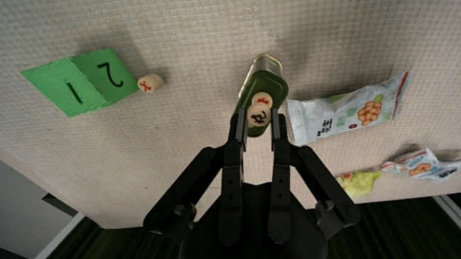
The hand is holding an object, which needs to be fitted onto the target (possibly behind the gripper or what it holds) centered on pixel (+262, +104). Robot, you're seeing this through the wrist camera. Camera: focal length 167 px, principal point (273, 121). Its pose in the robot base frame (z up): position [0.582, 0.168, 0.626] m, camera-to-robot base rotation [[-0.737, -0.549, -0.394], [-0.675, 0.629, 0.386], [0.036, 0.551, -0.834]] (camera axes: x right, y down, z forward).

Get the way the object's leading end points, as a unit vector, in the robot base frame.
[0.00, 0.00, -1.00]
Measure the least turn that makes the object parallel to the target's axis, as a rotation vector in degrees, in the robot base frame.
[0, 0, 0]
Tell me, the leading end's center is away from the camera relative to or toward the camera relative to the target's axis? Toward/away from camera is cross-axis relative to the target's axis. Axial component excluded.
Toward
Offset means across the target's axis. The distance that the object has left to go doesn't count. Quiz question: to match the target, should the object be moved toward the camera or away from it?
Away from it
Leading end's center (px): (259, 111)
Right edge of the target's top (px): (271, 104)
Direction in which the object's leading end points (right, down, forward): [-0.04, -0.55, 0.83]
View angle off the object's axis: 30.3°
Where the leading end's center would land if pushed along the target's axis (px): (260, 100)
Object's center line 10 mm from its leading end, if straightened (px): (258, 117)
